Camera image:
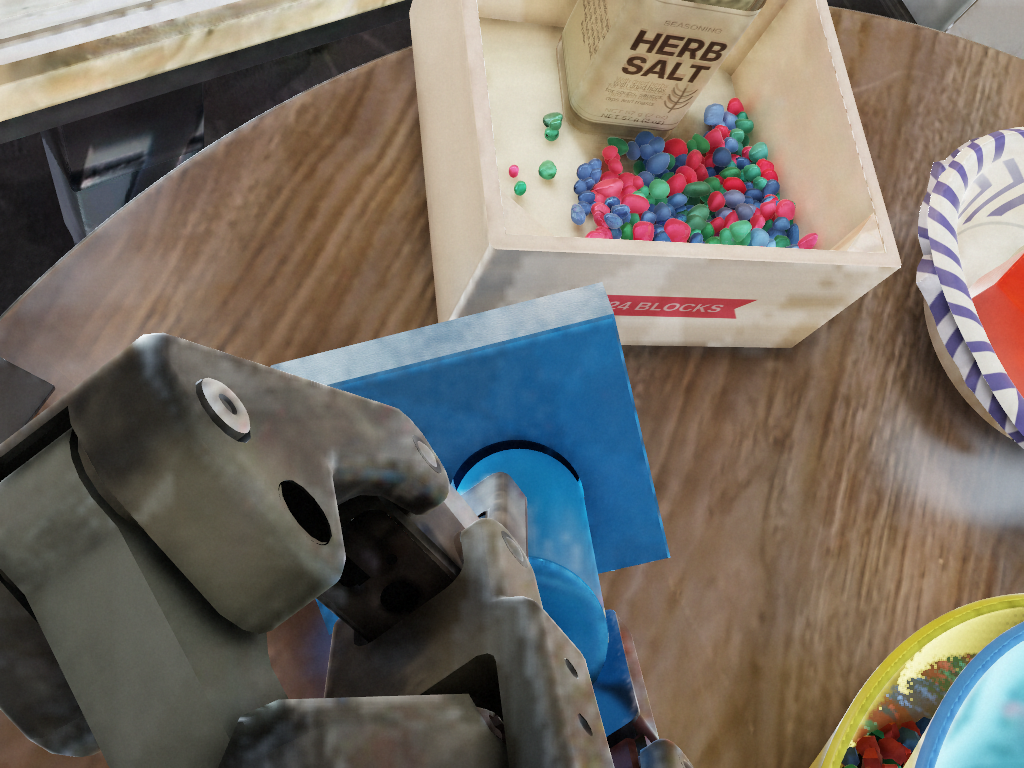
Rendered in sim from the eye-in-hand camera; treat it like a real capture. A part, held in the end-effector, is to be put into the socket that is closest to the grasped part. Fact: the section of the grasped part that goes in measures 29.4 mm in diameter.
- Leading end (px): (519, 511)
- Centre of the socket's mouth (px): (516, 502)
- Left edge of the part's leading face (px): (453, 512)
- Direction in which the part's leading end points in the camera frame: [0.01, -0.22, 0.97]
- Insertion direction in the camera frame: [0.00, -0.34, 0.94]
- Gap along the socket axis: 4.6 mm
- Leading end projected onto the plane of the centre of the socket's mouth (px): (519, 502)
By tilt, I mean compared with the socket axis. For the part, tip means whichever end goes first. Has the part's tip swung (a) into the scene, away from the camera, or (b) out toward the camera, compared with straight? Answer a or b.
a
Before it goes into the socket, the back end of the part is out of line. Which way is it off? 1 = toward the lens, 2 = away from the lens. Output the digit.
1
